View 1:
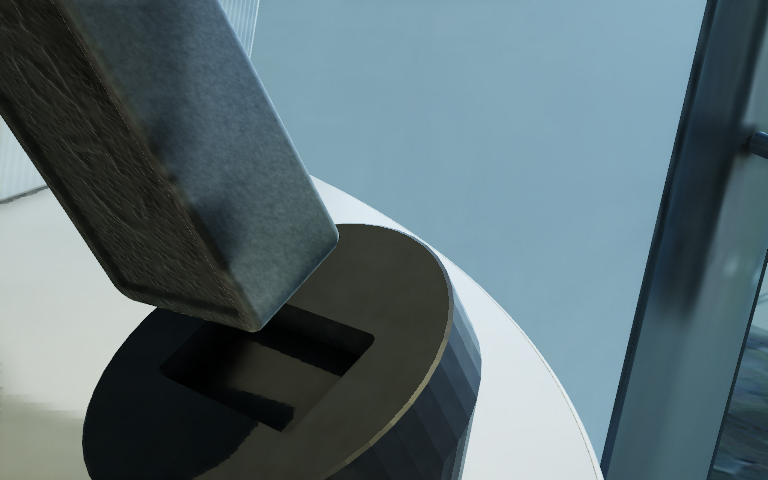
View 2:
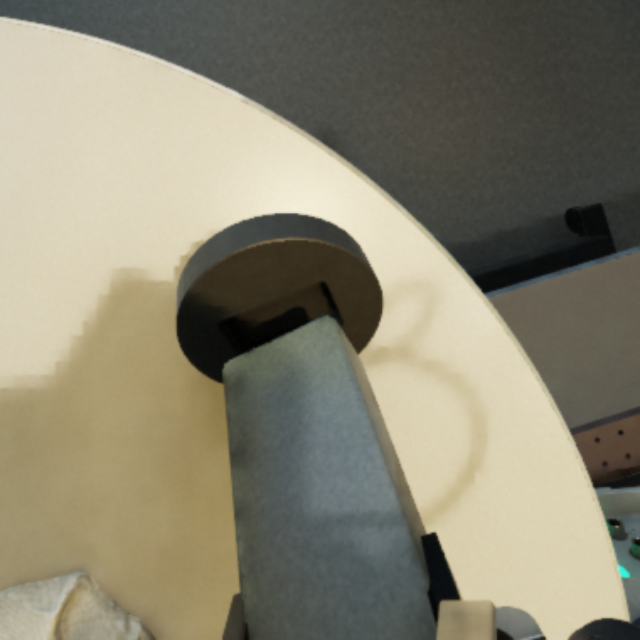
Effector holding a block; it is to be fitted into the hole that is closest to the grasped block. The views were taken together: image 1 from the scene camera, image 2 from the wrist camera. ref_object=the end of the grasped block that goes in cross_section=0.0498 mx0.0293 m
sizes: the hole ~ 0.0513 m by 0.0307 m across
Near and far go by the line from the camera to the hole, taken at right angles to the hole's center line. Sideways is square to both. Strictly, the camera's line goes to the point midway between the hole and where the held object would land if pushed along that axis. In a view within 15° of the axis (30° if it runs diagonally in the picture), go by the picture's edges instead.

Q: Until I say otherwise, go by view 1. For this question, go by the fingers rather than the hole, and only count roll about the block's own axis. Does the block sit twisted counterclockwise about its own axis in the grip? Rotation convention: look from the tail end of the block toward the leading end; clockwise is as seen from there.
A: Yes
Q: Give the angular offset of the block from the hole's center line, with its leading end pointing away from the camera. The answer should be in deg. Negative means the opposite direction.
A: -1
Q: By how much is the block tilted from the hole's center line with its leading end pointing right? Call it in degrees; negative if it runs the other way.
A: -1
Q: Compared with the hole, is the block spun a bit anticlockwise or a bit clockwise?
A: anticlockwise
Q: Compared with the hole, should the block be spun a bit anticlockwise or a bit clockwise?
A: clockwise
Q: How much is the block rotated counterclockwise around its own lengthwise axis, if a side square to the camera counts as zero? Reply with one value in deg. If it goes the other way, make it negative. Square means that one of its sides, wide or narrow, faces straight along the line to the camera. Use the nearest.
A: 29
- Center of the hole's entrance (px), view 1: (262, 354)
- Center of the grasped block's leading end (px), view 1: (232, 275)
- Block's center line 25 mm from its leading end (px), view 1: (180, 187)
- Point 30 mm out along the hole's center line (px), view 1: (202, 259)
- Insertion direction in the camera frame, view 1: [0.37, 0.74, 0.55]
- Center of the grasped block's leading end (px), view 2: (291, 356)
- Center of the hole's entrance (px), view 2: (281, 324)
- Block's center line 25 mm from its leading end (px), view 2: (302, 408)
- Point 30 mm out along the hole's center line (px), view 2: (294, 377)
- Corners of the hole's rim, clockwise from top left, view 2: (215, 323), (324, 279), (345, 324), (243, 364)
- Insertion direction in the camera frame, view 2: [-0.13, -0.57, 0.81]
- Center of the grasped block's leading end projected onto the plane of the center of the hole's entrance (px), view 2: (281, 318)
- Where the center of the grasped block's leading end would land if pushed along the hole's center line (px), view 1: (275, 346)
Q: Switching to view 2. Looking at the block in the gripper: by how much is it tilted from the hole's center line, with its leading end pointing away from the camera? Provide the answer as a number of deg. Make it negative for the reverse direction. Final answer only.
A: 1
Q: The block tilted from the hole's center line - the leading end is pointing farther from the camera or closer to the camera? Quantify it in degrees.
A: 1° farther
